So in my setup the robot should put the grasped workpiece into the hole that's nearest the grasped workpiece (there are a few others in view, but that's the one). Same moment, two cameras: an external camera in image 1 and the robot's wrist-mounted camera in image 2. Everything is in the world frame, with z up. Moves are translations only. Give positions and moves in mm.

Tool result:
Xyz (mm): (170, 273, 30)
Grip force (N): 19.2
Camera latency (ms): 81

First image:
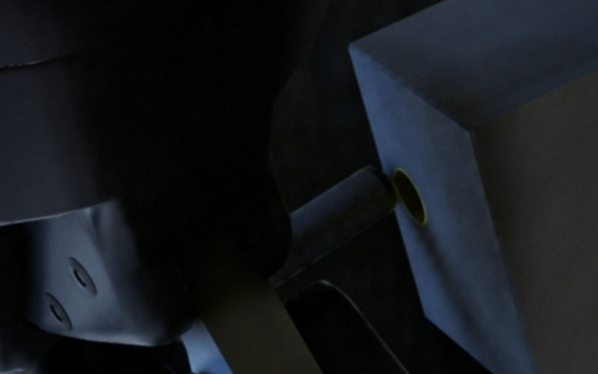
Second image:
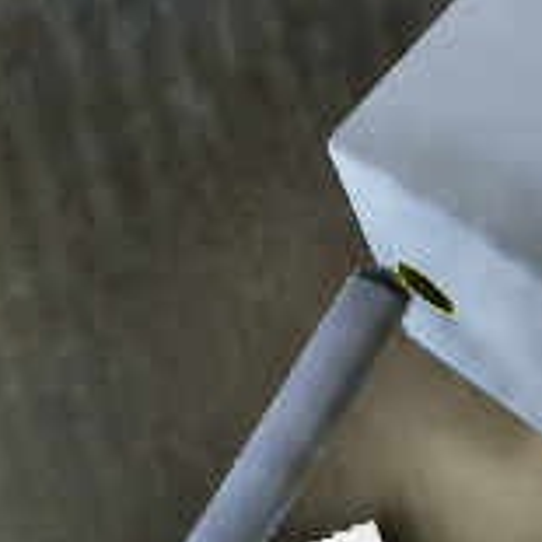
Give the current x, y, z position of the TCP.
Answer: (170, 273, 30)
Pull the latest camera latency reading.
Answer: 81 ms
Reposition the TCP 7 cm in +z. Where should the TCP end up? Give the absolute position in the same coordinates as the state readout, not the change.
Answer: (170, 273, 100)
